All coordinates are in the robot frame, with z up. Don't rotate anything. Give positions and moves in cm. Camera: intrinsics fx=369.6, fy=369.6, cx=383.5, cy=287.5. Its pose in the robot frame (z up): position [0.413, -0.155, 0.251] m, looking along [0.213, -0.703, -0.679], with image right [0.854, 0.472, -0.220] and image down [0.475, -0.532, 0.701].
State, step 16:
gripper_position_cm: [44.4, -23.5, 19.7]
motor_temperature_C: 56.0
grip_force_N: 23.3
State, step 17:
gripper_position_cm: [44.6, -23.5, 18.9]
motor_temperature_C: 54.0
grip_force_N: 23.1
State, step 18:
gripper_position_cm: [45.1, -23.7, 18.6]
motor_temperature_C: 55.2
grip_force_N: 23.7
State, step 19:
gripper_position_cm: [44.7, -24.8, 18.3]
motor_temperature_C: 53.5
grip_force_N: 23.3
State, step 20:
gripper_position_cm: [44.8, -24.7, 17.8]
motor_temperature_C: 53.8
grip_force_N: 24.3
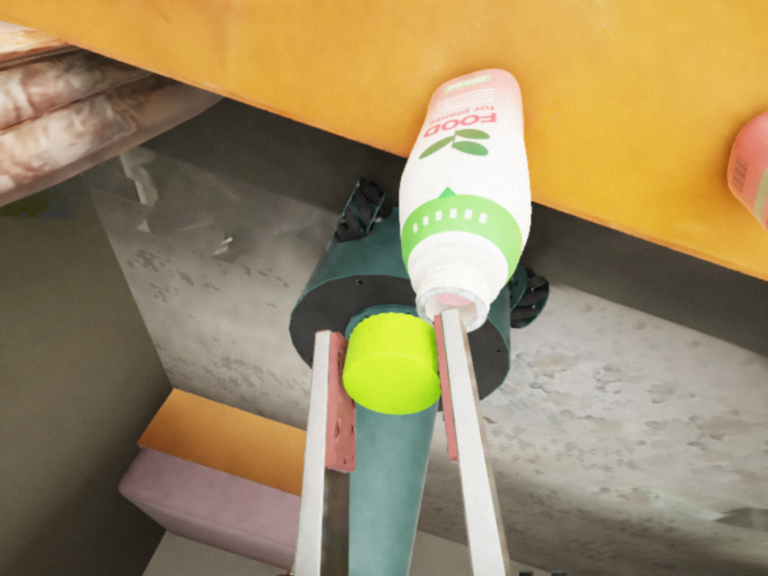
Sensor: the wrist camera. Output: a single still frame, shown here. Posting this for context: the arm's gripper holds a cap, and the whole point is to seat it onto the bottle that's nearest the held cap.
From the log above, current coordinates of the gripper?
[44.8, -24.7, 17.8]
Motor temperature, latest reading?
53.8 C
